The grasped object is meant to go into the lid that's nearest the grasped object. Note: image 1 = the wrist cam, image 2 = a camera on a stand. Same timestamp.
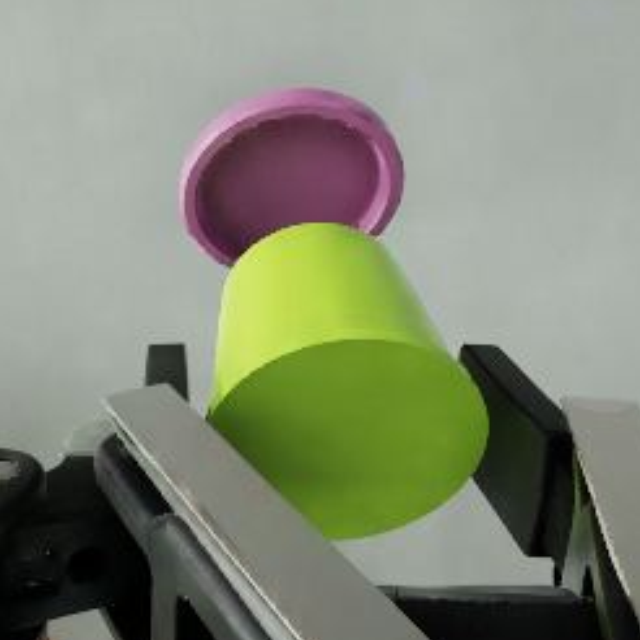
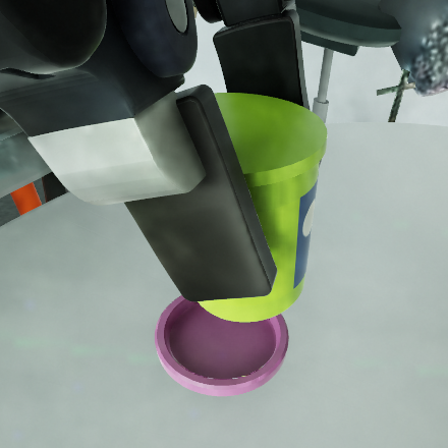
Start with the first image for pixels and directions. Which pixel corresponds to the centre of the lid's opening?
(291, 196)
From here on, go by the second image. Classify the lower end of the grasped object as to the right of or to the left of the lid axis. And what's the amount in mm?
9 mm right
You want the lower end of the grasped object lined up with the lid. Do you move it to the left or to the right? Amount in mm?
9 mm left
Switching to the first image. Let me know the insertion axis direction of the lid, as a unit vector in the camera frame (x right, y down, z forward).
[-0.02, -0.62, 0.79]
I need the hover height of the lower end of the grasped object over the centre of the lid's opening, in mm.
24
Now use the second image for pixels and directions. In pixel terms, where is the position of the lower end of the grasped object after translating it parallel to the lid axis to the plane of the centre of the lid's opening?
(249, 330)
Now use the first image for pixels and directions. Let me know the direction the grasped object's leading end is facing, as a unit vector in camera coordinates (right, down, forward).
[-0.04, -0.51, 0.86]
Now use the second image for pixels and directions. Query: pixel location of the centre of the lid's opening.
(223, 330)
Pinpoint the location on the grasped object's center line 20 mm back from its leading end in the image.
(243, 227)
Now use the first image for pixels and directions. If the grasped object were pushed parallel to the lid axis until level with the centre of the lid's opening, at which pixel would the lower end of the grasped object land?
(298, 228)
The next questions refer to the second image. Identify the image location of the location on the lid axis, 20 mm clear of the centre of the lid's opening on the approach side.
(220, 290)
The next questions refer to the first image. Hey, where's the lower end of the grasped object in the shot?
(311, 293)
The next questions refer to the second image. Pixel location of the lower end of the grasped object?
(250, 282)
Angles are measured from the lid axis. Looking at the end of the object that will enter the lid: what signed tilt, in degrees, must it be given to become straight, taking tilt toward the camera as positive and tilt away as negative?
-3°
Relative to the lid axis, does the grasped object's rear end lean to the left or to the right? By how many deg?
6° left
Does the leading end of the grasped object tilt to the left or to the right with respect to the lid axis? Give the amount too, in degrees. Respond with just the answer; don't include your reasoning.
6° right
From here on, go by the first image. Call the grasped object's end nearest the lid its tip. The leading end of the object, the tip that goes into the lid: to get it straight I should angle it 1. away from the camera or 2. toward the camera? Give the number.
2
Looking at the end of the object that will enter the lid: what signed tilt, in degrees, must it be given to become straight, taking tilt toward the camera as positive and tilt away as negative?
7°
